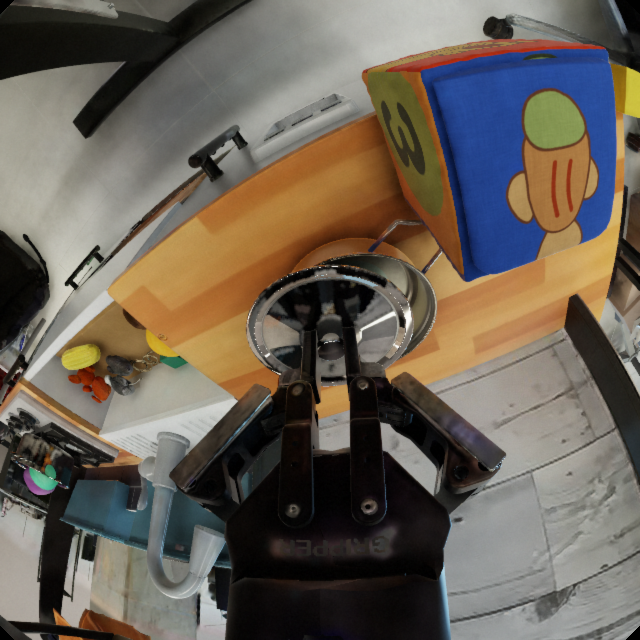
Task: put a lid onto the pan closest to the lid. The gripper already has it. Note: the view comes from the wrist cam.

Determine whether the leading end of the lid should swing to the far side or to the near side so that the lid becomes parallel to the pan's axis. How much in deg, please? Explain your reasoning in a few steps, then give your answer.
Leading end at [330, 334]
10 mm back along its center line: [331, 346]
If it were straight, that would be at [331, 347]
The difference has a component of 0.4 px to the near side
At about 1.14 px/mm, that's 0.4 / 1.14 = 0.4 mm
Its back end leans asin(0.4 / 10) = 2° that way, so its leading end points to the far side
=> 2° to the near side
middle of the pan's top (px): [358, 324]
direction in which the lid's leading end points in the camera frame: [-0.02, -0.68, 0.73]
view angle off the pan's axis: 46°
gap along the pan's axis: 5.5 mm
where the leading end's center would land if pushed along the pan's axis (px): [330, 327]
